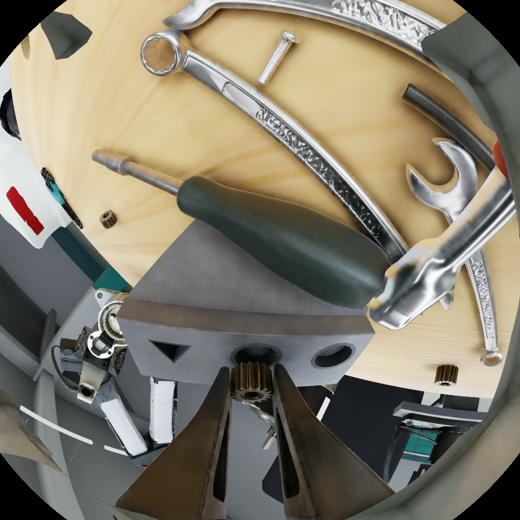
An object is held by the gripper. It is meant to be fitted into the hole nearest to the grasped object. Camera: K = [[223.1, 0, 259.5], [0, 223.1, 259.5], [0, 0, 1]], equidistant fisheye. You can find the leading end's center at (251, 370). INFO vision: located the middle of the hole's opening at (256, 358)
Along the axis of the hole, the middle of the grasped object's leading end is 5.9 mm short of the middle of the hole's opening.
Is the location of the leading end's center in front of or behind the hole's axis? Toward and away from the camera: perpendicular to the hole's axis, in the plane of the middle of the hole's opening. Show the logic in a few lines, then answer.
Leading end at (251, 370), hole at (256, 358)
Gap along the axis ≈ 5.9 mm
Pushed straight in, it lands at (250, 360)
Its miss has a component of 2.1 px away from the viewer
Scale that way ≈ 1.09 px/mm
Offset = 2.1 / 1.09 = 1.9 mm
Answer: Behind
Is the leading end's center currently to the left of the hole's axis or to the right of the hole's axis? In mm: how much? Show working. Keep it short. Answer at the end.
Leading end at (251, 370), hole at (256, 358)
Gap along the axis ≈ 5.9 mm
Pushed straight in, it lands at (250, 360)
Its miss has a component of 5.5 px to the left
Scale that way ≈ 2.11 px/mm
Offset = 5.5 / 2.11 = 2.6 mm
Answer: Left, 2.6 mm
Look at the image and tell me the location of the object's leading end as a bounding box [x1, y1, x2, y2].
[231, 361, 271, 379]
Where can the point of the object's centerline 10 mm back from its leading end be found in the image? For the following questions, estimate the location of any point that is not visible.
(251, 390)
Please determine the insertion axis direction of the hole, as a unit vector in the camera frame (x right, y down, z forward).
[-0.06, -0.53, 0.85]
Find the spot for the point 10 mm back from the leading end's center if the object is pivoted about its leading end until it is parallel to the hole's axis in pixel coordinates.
(252, 389)
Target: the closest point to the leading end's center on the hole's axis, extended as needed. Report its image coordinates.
(256, 368)
